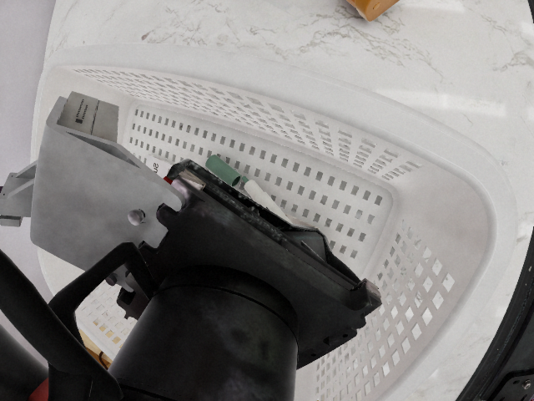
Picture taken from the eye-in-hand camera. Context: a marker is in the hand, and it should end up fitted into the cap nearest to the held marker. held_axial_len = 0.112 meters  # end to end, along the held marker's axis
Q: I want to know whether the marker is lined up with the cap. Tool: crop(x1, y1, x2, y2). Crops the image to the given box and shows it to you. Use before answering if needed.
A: crop(200, 120, 300, 220)
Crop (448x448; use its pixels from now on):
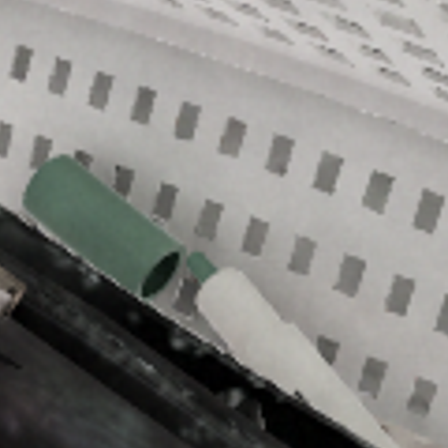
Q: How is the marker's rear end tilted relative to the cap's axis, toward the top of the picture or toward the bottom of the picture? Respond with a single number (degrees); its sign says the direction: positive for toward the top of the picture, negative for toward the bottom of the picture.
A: -10.9
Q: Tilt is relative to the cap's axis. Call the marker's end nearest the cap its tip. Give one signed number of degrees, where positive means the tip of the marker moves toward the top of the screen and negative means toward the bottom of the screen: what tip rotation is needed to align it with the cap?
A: -10.9
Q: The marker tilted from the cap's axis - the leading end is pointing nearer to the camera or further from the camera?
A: Further
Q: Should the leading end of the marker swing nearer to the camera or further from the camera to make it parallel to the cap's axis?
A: Nearer
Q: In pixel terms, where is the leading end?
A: (192, 255)
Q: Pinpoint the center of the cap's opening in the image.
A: (160, 274)
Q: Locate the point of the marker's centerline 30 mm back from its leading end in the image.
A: (290, 376)
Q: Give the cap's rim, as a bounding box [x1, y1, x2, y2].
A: [141, 251, 179, 297]
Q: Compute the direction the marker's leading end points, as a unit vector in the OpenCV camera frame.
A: [-0.59, -0.71, 0.39]
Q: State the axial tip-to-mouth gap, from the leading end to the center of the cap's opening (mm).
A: 3 mm
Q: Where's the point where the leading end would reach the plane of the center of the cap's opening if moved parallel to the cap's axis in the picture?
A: (178, 244)
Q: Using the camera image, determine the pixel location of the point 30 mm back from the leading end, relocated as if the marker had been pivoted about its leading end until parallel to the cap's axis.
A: (321, 358)
